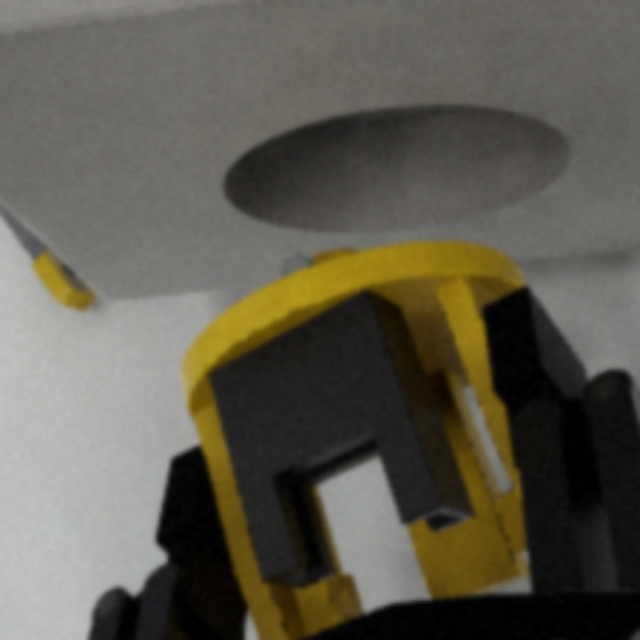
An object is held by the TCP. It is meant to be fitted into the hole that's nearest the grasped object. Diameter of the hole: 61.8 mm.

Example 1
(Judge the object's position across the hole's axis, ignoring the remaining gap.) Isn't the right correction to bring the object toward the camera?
No
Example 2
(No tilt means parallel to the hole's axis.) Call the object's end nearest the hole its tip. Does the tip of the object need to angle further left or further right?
Further right
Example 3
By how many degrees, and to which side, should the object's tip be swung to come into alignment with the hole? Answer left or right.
13 degrees, right
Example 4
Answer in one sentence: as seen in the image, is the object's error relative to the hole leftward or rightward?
Its error is leftward.
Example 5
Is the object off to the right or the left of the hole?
It's off to the left.
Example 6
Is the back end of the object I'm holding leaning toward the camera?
Yes.
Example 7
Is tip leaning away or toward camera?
away
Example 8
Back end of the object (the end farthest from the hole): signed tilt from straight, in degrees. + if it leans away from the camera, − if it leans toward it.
-10°
